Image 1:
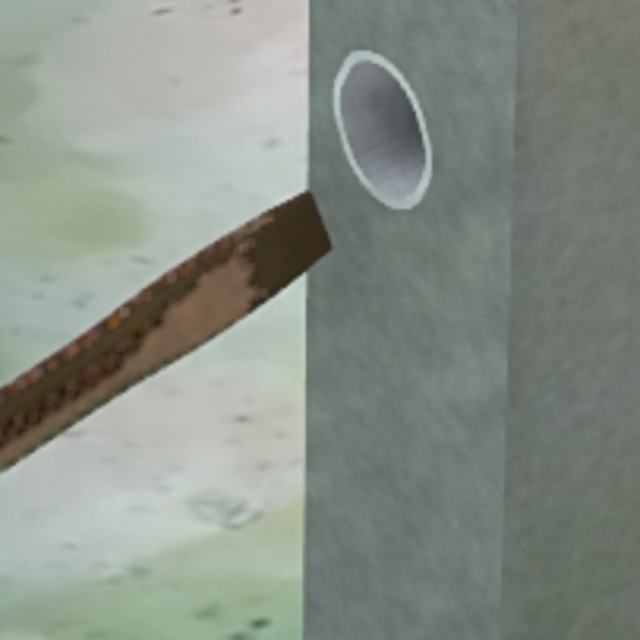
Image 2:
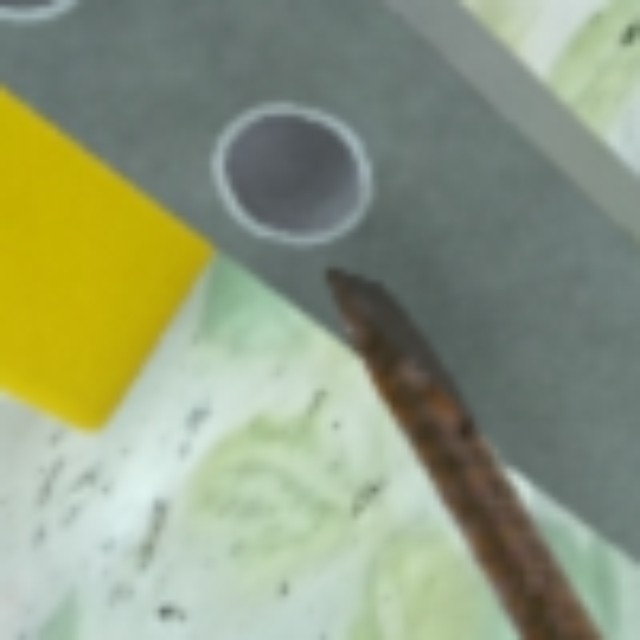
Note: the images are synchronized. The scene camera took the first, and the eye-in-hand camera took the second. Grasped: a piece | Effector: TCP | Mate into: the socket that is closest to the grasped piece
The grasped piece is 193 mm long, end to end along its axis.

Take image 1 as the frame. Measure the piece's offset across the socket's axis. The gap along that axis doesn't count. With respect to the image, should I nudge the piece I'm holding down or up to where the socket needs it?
up

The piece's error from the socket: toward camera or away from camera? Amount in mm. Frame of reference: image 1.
Away from camera, 7 mm.

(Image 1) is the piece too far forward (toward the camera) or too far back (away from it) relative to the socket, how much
too far back, 7 mm

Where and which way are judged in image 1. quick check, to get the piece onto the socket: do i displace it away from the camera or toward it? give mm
toward the camera, 7 mm

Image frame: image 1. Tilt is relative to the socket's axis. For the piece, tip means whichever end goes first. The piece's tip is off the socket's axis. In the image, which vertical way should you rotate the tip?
Down

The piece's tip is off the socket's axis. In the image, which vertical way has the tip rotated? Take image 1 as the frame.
Up

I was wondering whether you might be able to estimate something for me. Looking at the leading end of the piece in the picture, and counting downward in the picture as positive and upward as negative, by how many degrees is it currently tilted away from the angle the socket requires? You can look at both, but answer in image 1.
-9°

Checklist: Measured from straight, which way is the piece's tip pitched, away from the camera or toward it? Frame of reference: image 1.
The tip is pitched 8° toward the camera.
